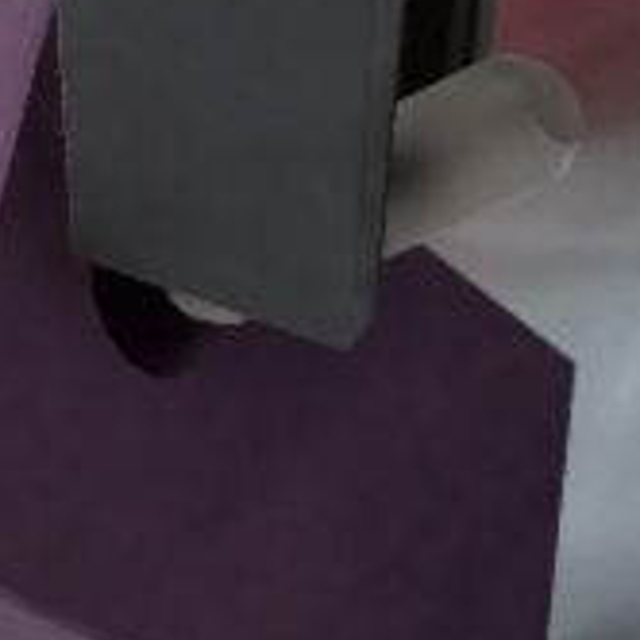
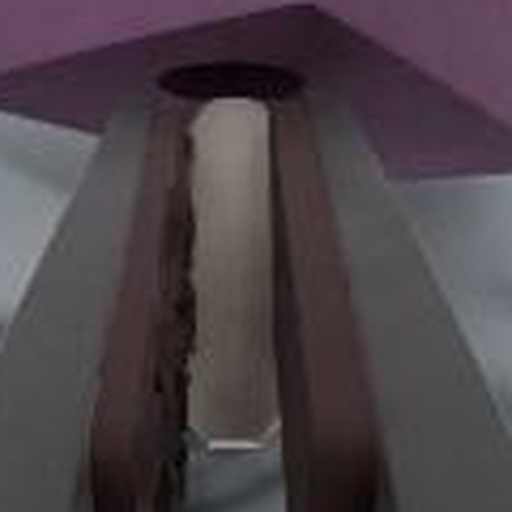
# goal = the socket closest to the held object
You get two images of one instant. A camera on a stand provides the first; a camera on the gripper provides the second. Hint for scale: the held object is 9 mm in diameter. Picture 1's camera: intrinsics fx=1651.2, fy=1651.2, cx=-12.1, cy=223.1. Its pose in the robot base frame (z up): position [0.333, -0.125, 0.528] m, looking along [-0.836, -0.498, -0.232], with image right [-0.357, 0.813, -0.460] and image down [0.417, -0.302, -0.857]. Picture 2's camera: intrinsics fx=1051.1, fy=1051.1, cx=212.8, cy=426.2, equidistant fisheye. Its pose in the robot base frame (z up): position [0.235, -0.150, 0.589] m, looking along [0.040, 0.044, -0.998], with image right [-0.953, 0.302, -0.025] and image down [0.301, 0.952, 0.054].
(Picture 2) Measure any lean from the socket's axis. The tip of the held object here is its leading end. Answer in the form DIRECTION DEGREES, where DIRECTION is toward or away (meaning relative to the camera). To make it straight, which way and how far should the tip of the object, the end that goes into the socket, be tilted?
toward 12
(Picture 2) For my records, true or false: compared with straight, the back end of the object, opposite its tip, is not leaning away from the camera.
True
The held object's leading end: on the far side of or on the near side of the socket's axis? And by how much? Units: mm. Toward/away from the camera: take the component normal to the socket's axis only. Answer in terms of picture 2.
0 mm
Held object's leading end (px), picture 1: (188, 275)
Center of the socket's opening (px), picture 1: (160, 279)
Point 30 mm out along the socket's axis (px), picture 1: (523, 214)
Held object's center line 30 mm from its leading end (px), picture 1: (516, 121)
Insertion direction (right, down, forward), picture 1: [-0.66, 0.16, 0.73]
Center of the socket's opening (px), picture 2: (231, 83)
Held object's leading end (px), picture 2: (233, 108)
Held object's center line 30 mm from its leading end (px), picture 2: (233, 414)
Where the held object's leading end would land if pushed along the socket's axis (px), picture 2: (234, 83)
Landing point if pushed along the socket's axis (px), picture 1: (163, 280)
